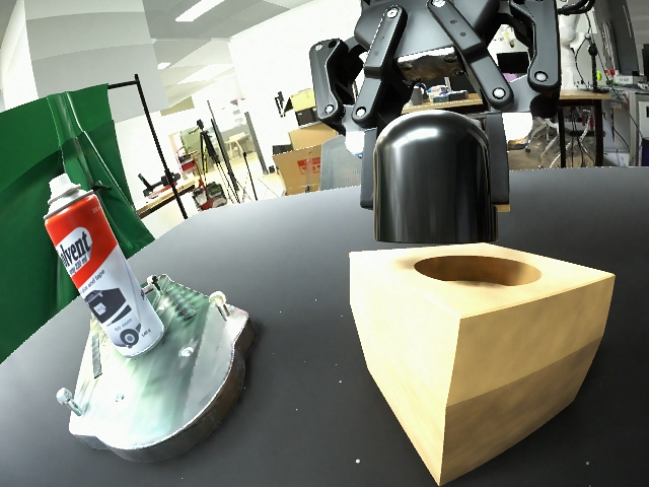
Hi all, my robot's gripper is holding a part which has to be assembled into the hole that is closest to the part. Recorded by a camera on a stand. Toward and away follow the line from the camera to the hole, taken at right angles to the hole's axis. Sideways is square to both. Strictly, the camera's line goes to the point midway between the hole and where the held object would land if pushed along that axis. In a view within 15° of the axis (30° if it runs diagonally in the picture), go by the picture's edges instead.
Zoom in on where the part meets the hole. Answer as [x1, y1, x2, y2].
[260, 40, 640, 420]
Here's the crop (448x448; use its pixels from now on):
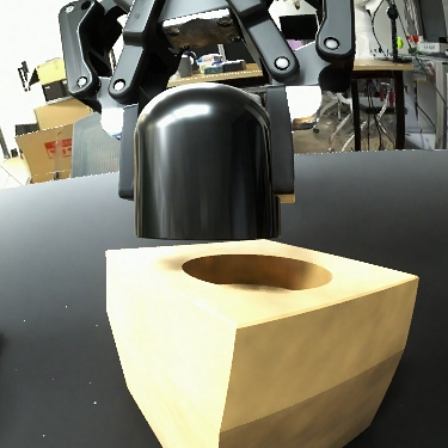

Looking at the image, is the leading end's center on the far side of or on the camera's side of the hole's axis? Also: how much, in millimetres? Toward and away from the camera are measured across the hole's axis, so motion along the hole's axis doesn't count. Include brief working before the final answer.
Leading end at (207, 235), hole at (257, 268)
Gap along the axis ≈ 10.9 mm
Pushed straight in, it lands at (206, 265)
Its miss has a component of 0.6 px away from the camera
Scale that way ≈ 0.61 px/mm
Offset = 0.6 / 0.61 = 1.0 mm
So: 1.0 mm to the far side

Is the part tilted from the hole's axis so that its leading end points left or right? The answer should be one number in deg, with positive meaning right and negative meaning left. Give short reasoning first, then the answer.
Leading end at (207, 235)
50 mm back along its center line: (201, 98)
If it were straight, that would be at (204, 95)
The difference has a component of 4.5 px left
At about 2.72 px/mm, that's 4.5 / 2.72 = 1.7 mm
Its back end leans asin(1.7 / 50) = 2° that way, so its leading end points right
So: 2

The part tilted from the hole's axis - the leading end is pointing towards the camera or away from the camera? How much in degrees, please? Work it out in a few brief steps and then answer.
If it were straight, the part would be seen about 82° from end-on
It's seen about 87° from end-on
Its back end leans 87 - 82 = 5° away from the camera, so its leading end points towards the camera
So: 5 degrees towards
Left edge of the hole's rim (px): (182, 264)
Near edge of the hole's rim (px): (262, 290)
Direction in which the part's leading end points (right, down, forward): [0.02, 1.00, 0.07]
